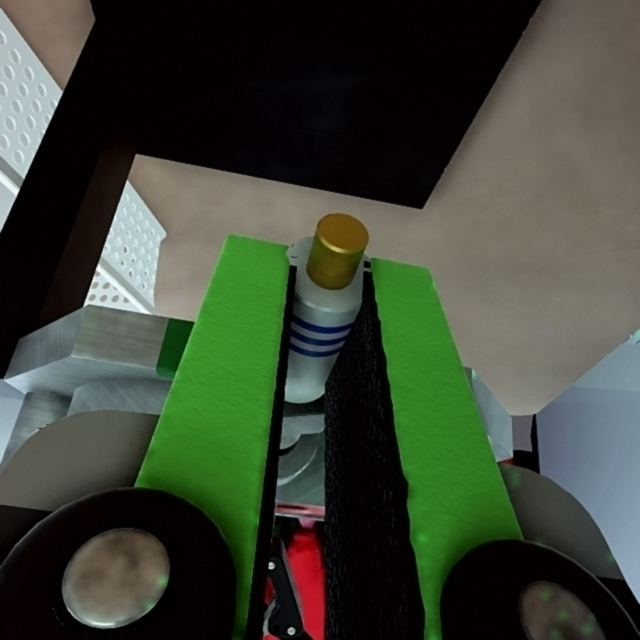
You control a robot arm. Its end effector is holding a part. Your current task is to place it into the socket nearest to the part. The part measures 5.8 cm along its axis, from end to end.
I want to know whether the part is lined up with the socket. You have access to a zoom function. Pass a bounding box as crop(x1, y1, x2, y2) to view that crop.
crop(210, 330, 360, 480)
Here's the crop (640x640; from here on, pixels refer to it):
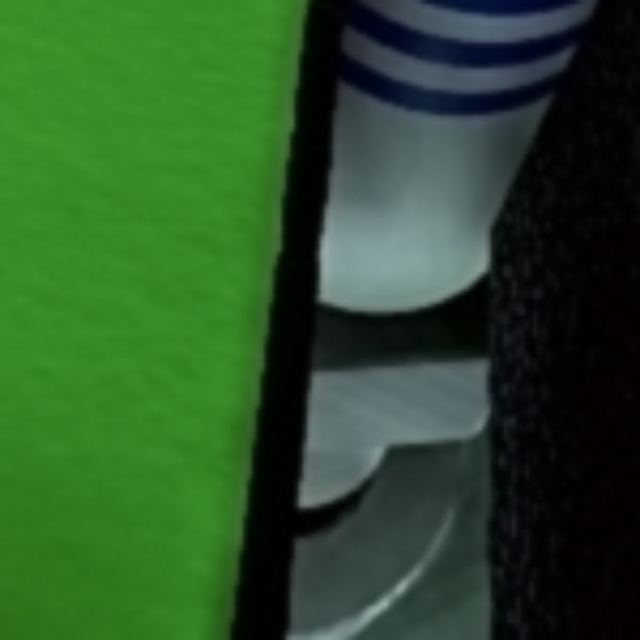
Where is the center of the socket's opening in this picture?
(271, 436)
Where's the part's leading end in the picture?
(289, 410)
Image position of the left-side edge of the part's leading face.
(185, 404)
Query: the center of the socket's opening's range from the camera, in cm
11.1 cm
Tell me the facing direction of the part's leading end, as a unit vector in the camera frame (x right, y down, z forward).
[-0.19, 0.55, 0.82]
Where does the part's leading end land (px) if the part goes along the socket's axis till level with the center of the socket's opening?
(281, 433)
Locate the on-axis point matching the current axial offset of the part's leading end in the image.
(279, 413)
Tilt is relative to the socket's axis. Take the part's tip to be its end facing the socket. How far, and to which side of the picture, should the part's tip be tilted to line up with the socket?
3° to the right
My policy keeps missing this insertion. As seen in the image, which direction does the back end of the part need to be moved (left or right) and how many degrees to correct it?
Left, 3 degrees
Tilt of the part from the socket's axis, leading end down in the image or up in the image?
down
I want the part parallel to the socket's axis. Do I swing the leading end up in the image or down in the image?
up
